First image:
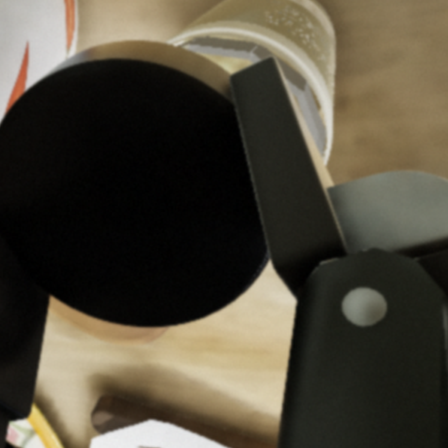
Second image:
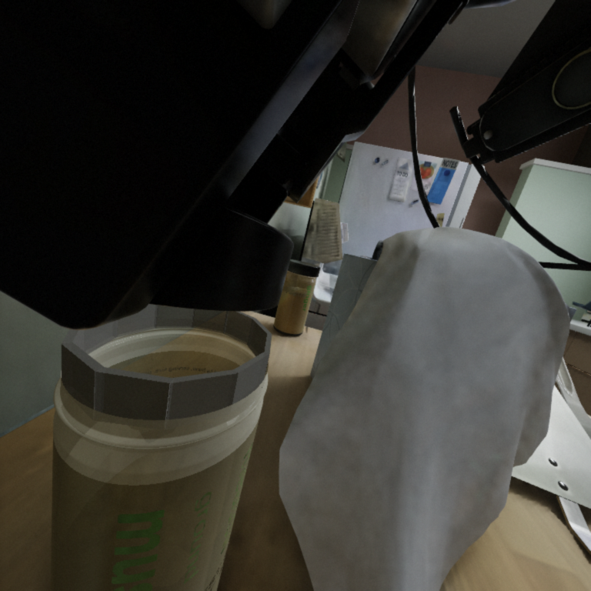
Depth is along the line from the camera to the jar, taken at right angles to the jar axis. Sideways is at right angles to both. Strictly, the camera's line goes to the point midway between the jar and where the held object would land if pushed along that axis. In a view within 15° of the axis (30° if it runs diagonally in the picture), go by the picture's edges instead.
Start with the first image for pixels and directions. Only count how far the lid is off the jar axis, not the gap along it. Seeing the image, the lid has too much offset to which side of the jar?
The left

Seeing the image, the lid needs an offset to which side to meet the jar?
The right

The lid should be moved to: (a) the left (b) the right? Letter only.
b

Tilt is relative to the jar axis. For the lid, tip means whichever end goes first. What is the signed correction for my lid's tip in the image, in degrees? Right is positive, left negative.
7.0°

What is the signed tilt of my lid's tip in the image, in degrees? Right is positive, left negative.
-7.0°
